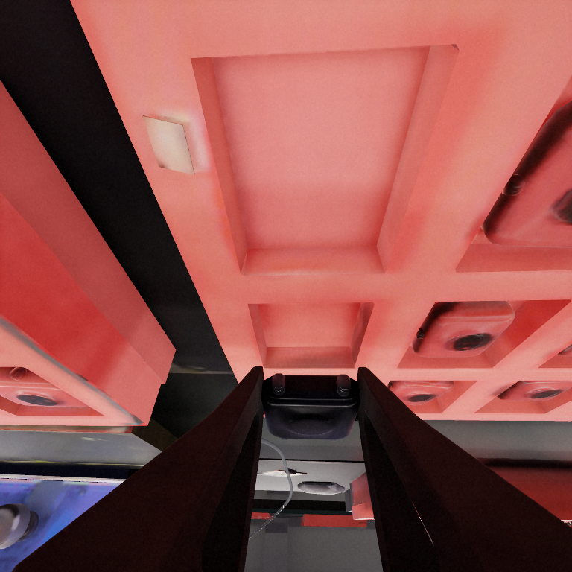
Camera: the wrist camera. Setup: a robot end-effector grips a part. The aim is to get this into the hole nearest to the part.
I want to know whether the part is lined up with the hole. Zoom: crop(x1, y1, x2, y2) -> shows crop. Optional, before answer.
crop(210, 210, 450, 450)
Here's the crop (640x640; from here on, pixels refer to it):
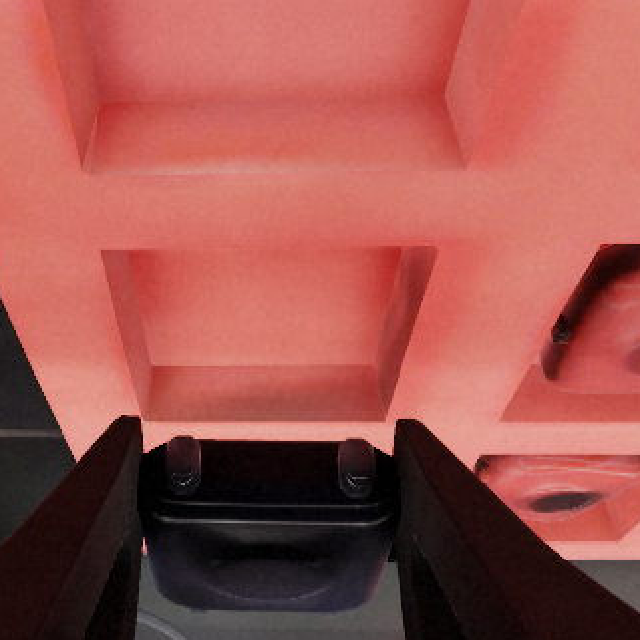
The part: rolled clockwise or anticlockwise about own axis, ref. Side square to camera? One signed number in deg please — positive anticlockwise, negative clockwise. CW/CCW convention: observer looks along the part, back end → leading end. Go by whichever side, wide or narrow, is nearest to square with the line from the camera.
-1
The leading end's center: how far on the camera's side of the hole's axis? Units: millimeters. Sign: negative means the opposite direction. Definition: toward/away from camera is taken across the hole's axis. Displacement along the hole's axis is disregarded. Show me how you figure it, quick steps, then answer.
Leading end at (265, 505), hole at (264, 349)
Gap along the axis ≈ 27.5 mm
Pushed straight in, it lands at (261, 338)
Its miss has a component of 11.1 px nearer to the camera
Scale that way ≈ 2.9 px/mm
Offset = 11.1 / 2.9 = 3.8 mm
So: +3.8
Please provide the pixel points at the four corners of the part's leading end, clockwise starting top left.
(134, 433), (404, 437), (369, 561), (159, 556)
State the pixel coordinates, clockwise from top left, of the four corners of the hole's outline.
(96, 246), (441, 244), (385, 423), (142, 422)
